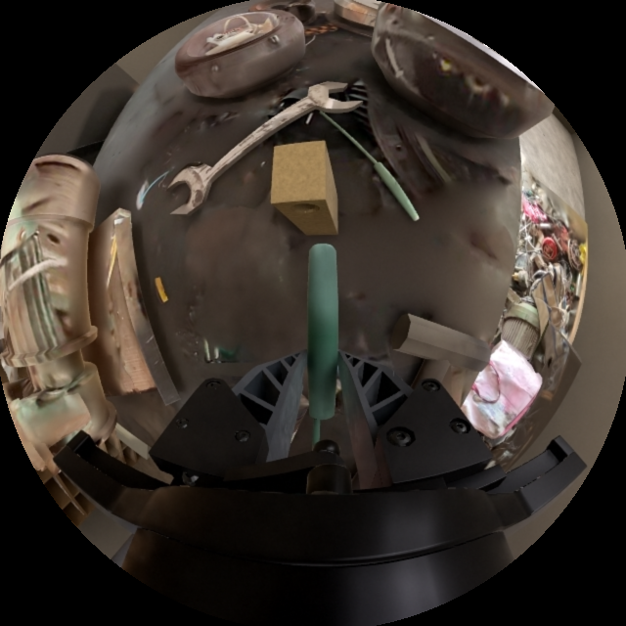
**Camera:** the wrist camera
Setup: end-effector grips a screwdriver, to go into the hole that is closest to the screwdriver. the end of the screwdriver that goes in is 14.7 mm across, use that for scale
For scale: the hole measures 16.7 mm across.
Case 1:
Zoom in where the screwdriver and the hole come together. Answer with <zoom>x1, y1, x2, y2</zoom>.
<zoom>220, 160, 410, 350</zoom>
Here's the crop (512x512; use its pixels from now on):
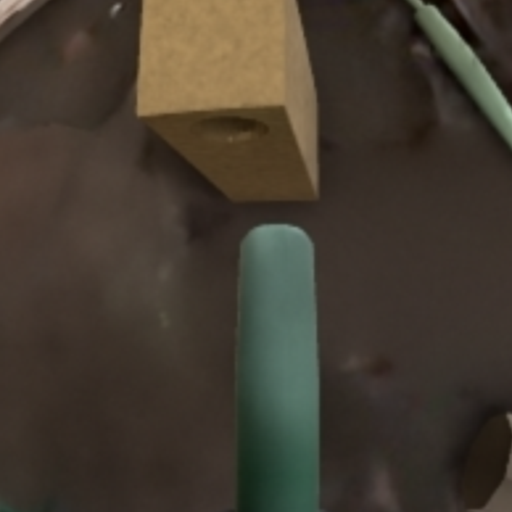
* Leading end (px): (276, 227)
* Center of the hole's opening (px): (229, 129)
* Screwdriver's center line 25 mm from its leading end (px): (276, 354)
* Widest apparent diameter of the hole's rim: 81 px
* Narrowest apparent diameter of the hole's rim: 24 px
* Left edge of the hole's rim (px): (188, 130)
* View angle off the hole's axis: 72 degrees
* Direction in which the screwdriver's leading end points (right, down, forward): [0.01, -1.00, -0.02]
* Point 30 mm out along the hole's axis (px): (227, 269)
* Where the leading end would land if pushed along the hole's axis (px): (276, 122)
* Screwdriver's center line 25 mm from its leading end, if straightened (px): (275, 354)
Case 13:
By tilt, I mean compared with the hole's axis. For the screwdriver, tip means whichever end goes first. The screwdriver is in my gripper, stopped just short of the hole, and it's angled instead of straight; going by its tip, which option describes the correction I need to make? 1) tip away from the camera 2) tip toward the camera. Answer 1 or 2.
2
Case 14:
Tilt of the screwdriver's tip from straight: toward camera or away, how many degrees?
Away, 8°
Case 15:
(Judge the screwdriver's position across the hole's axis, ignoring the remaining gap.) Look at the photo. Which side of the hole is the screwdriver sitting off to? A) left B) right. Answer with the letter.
B
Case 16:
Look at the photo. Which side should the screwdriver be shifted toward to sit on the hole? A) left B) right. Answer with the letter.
A
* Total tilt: 8 degrees
